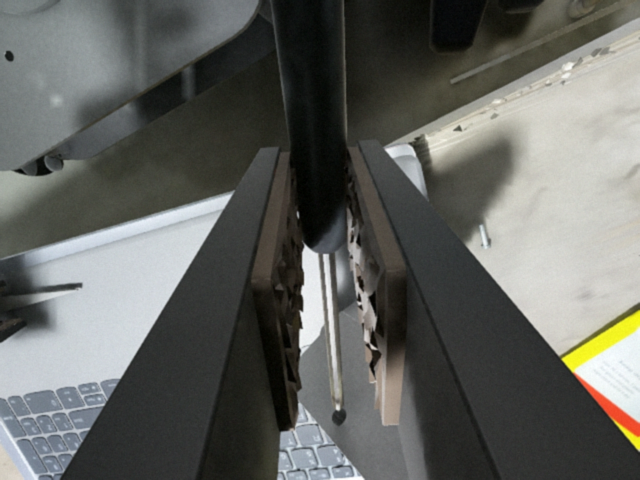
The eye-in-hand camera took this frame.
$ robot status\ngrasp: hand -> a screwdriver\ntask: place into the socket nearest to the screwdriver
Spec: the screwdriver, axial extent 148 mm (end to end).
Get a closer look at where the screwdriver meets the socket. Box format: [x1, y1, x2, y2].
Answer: [260, 340, 360, 440]
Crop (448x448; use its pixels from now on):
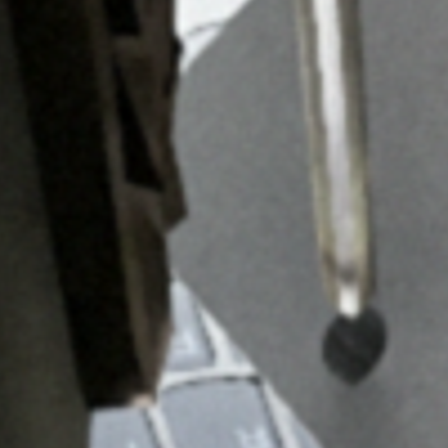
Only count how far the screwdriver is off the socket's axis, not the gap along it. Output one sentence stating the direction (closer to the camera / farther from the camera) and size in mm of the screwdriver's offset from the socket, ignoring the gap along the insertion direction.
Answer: The screwdriver is 1.4 mm farther from the camera.
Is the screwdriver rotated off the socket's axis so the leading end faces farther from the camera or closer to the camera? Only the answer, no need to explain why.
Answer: Farther
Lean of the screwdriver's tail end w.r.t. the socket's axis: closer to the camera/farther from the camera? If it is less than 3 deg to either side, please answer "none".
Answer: Closer
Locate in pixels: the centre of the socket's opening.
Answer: [354, 344]
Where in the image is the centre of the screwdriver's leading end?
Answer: [352, 320]
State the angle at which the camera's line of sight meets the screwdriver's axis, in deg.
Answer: 30 deg
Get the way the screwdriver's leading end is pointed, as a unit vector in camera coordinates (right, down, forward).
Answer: [0.07, 0.81, 0.59]
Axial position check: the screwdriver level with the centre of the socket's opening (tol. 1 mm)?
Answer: Yes
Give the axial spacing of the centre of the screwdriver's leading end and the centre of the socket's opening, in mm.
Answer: 0.2 mm
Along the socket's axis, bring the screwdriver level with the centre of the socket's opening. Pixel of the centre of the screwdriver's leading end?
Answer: [353, 321]
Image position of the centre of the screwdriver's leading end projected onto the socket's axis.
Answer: [353, 343]
